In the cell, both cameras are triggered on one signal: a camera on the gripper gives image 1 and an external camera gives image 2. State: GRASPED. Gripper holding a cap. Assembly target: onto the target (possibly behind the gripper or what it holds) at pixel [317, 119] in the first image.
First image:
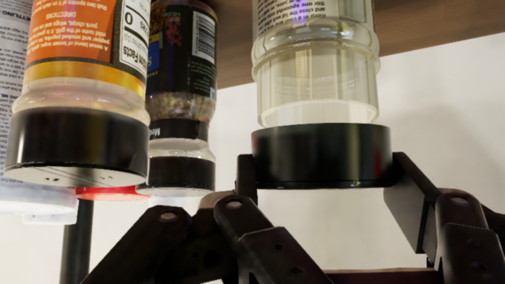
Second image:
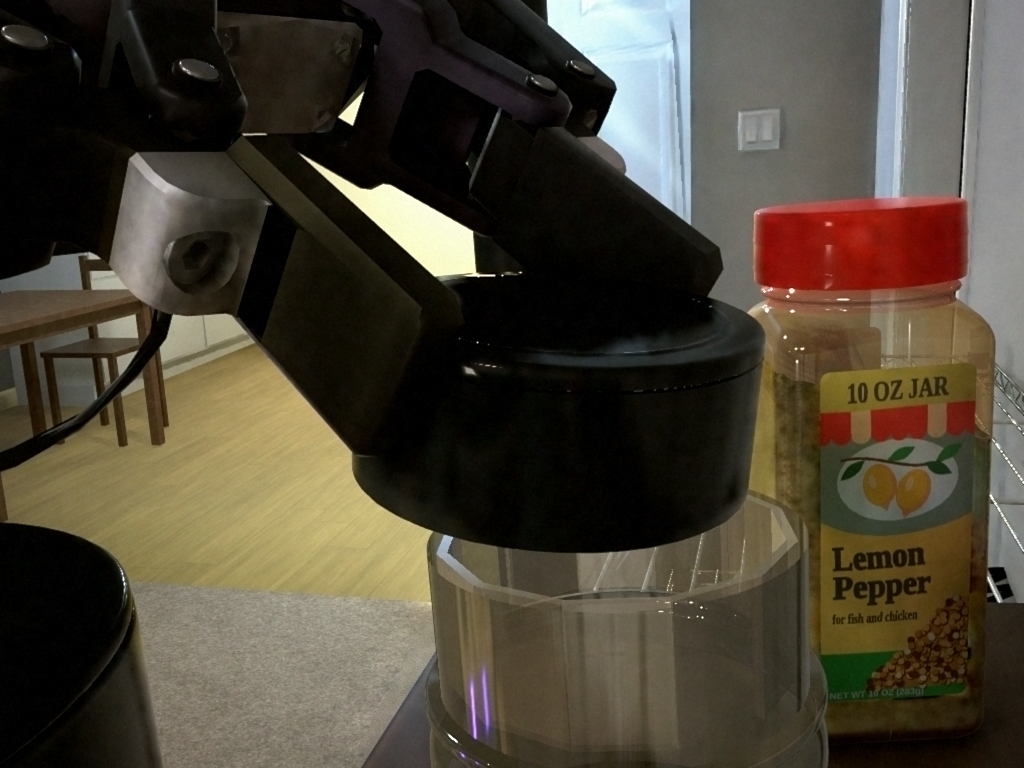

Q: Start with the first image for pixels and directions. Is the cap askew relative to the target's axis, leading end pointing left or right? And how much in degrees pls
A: Right, 1°

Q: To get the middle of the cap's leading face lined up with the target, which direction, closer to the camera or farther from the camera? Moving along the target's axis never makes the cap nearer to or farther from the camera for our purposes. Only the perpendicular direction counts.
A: Farther

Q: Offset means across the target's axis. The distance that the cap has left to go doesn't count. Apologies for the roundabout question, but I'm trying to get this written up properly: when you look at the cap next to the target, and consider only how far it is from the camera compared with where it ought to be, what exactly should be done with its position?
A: Move it farther from the camera

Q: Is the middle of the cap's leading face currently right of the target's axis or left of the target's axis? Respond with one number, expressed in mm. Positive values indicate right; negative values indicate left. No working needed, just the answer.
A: 0.6

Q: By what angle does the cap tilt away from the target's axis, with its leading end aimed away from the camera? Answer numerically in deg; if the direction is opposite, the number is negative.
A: -9

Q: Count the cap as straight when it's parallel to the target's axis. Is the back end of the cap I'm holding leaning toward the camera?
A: No.
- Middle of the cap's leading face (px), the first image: (319, 132)
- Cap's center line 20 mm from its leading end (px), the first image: (320, 182)
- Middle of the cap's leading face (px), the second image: (549, 465)
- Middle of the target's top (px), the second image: (613, 530)
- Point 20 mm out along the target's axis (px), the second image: (605, 386)
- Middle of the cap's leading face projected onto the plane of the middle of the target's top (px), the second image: (552, 520)
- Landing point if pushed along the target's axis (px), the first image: (318, 112)
